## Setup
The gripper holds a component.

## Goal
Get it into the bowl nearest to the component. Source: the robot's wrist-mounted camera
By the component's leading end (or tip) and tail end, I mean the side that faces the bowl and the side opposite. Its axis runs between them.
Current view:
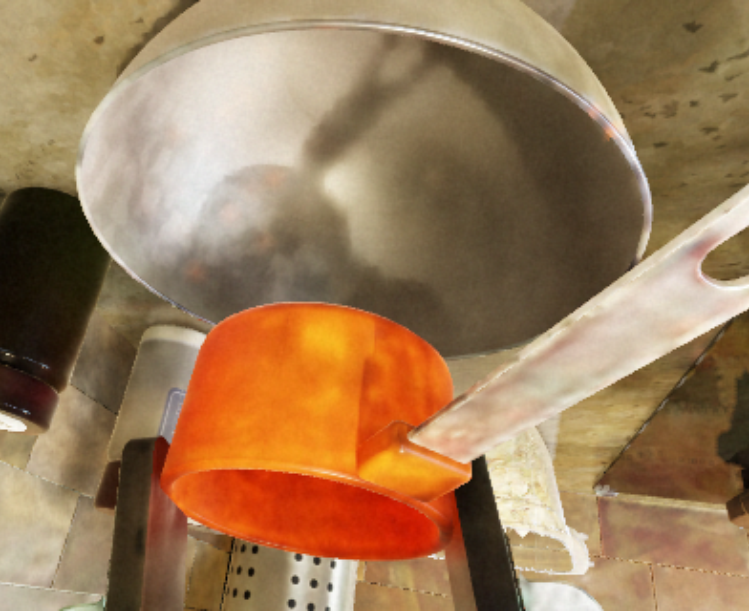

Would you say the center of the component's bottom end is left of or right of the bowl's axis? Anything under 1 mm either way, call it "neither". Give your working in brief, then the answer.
Leading end at x=323, y=367, bowl at x=339, y=256
Gap along the axis ≈ 27.4 mm
Pushed straight in, it lands at x=339, y=257
Its miss has a component of 0.2 px right
Scale that way ≈ 4.36 px/mm
Offset = 0.2 / 4.36 = 0.0 mm
Final answer: neither
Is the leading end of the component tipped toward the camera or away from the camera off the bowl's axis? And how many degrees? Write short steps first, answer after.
If it were straight, the component would be seen about 68° from end-on
It's seen about 61° from end-on
Its tail end leans 68 - 61 = 7° toward the camera, so its leading end points away from the camera
Final answer: away, 7°
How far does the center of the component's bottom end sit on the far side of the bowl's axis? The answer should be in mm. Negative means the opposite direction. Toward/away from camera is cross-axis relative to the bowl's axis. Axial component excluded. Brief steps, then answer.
Leading end at x=323, y=367, bowl at x=339, y=256
Gap along the axis ≈ 27.4 mm
Pushed straight in, it lands at x=339, y=257
Its miss has a component of 0.6 px away from the camera
Scale that way ≈ 2.33 px/mm
Offset = 0.6 / 2.33 = 0.3 mm
Final answer: +0.3
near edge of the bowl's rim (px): x=372, y=31
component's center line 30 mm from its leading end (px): x=302, y=509
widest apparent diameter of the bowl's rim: 564 px
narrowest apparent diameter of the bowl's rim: 328 px
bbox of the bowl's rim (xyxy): [80, 33, 643, 361]
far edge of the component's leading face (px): x=316, y=416
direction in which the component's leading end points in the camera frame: [0.18, -0.81, 0.56]
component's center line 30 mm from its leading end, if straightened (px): x=302, y=514
